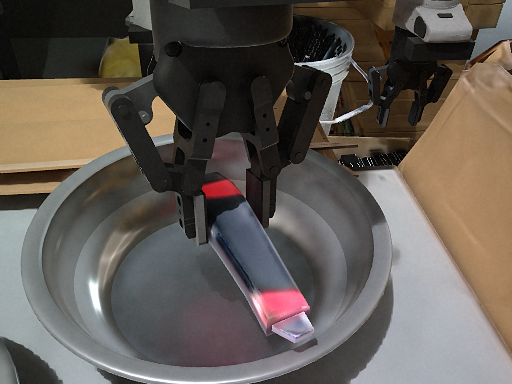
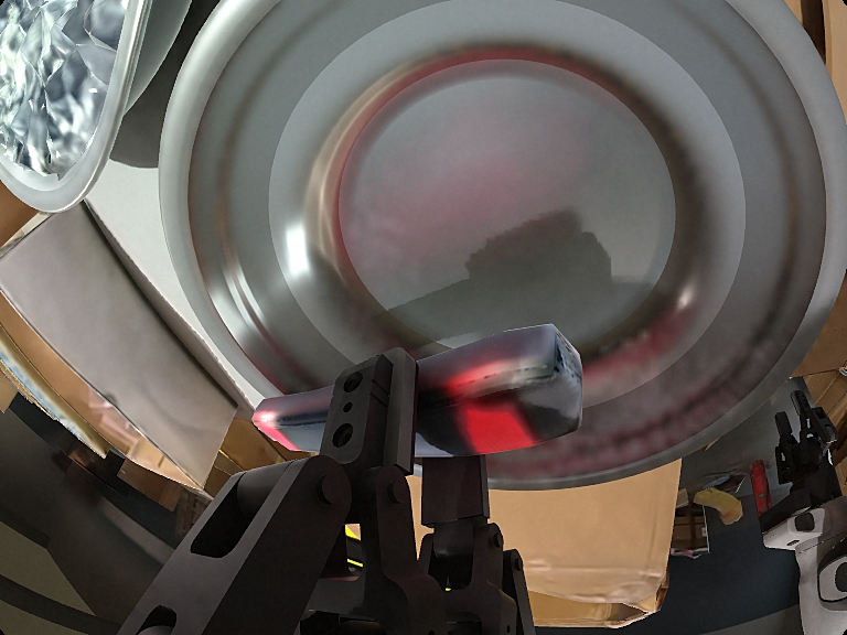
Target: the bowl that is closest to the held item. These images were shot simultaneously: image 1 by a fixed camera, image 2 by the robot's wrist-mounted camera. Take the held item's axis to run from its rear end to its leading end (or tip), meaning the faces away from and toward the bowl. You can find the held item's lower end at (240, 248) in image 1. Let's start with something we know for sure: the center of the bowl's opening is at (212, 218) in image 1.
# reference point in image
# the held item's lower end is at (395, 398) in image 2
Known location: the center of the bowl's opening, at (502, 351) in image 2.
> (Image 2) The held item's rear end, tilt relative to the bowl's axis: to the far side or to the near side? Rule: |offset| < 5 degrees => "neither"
neither

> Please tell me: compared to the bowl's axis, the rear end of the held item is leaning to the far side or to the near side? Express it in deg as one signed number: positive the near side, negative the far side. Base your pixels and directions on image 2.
0

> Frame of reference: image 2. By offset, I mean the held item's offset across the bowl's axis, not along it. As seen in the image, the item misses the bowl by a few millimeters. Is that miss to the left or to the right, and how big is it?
To the left, 32.7 mm

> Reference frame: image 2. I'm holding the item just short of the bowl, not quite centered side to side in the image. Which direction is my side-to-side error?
Leftward.

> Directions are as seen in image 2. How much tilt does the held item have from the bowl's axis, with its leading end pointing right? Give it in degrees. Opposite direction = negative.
1

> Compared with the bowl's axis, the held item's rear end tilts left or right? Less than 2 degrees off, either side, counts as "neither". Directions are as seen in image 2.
neither

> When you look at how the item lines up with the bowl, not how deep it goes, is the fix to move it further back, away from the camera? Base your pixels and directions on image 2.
No

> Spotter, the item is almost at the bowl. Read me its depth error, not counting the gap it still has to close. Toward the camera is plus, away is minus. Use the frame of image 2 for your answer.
-27.9 mm
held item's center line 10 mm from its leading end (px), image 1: (240, 237)
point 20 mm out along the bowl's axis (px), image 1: (211, 197)
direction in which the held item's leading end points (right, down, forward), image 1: [-0.02, 0.78, 0.63]
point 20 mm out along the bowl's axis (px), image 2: (498, 404)
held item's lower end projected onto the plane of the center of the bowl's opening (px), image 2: (400, 382)
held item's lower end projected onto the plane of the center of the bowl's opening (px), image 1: (240, 256)
